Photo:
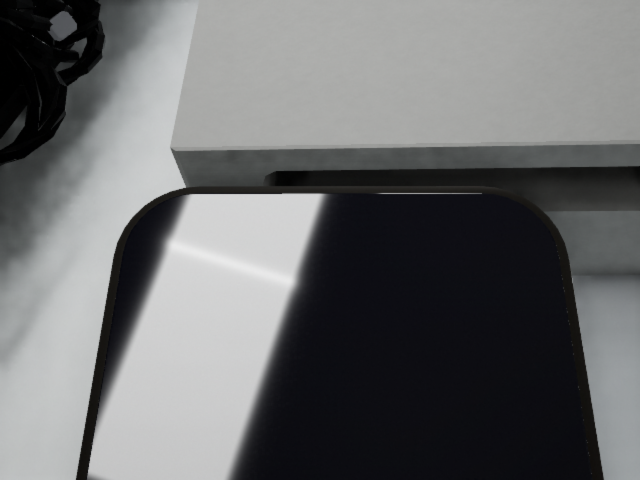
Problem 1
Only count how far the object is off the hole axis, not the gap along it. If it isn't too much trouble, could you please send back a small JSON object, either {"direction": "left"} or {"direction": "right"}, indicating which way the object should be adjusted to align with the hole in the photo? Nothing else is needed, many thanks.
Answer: {"direction": "right"}
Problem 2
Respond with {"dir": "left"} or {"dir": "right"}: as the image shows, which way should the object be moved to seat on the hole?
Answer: {"dir": "right"}
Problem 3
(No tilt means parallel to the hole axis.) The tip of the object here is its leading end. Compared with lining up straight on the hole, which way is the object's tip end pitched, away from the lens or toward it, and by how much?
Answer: Toward the lens, 7.9°
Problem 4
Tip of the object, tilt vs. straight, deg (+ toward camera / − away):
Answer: 7.9°
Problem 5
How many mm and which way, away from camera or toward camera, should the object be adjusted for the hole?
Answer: 10.1 mm away from the camera.
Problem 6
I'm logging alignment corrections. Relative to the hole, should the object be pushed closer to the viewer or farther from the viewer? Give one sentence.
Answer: It should be pushed farther from the viewer.
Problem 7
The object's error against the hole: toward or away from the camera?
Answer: Toward
